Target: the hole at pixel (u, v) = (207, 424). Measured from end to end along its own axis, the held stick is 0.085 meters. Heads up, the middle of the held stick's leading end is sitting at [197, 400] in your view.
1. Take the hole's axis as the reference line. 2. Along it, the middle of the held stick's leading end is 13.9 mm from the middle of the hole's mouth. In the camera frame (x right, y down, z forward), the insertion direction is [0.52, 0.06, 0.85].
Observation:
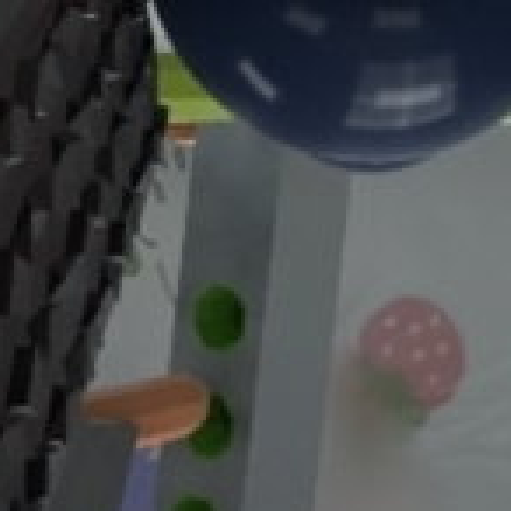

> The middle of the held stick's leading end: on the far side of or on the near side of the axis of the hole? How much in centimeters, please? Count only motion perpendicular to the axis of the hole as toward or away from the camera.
Near side, 1.13 cm
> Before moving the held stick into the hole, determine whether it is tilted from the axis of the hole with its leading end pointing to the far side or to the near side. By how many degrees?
0 deg
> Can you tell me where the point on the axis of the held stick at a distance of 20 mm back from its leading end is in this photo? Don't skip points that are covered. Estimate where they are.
[148, 412]
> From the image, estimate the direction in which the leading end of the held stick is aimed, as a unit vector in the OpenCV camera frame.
[0.52, 0.06, 0.85]
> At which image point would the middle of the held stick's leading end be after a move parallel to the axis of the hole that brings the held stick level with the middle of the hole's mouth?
[228, 392]
